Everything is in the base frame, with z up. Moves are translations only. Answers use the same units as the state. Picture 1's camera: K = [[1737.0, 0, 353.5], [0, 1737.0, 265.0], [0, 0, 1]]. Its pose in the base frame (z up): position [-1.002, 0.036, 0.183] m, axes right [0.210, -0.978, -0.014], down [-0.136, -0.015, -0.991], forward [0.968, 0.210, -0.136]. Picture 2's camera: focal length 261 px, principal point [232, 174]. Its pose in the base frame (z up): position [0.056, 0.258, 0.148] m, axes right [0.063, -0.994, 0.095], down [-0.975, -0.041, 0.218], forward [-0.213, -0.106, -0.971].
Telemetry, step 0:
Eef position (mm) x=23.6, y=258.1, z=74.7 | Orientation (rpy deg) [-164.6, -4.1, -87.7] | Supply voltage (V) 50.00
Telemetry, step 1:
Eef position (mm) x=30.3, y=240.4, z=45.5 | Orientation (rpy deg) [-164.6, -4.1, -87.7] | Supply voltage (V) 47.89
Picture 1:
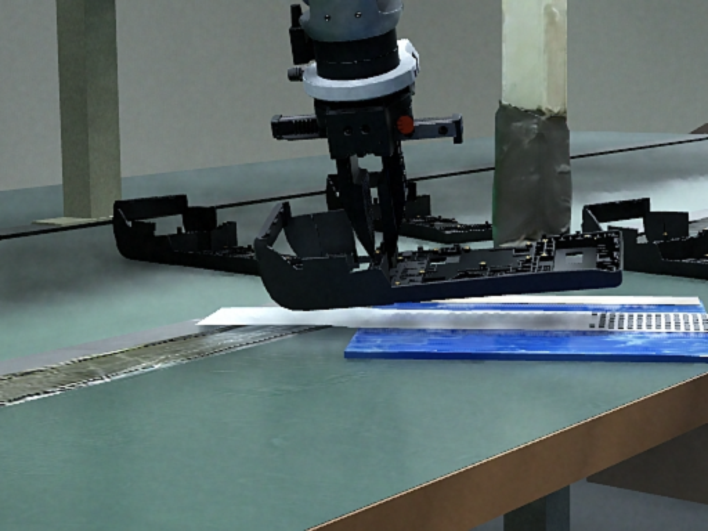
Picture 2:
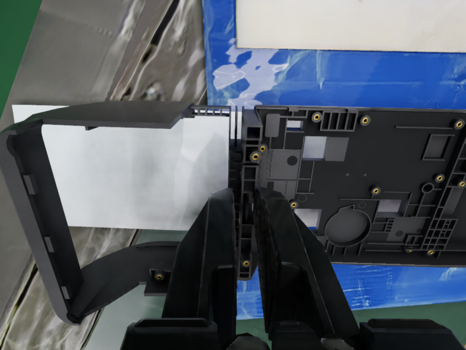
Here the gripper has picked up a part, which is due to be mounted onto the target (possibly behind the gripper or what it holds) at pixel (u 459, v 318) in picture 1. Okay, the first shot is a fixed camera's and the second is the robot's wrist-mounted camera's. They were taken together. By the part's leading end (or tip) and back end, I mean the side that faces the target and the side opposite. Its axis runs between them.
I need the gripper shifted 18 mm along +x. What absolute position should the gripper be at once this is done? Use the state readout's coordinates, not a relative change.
x=48.3, y=240.4, z=45.5
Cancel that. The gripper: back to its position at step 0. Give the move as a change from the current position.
x=-6.7, y=17.7, z=29.2
